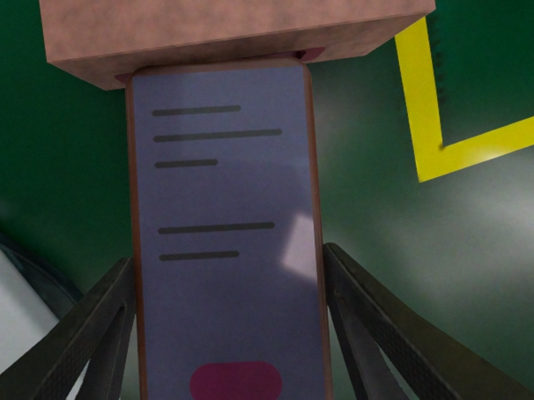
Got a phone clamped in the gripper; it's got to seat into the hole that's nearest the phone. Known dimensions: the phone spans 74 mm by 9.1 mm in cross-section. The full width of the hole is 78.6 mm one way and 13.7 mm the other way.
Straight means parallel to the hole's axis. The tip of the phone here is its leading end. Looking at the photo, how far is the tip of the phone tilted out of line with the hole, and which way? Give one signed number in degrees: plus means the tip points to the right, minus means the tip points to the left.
4.2°

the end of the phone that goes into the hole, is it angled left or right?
right

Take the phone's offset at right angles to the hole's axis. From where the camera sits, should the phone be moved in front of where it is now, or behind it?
behind

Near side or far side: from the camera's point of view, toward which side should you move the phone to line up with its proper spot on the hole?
Far side

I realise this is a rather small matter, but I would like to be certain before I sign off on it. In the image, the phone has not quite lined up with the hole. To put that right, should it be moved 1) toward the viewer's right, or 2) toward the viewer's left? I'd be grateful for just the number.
1

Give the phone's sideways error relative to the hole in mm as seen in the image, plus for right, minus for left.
-1.1 mm

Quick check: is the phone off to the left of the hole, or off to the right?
It's off to the left.
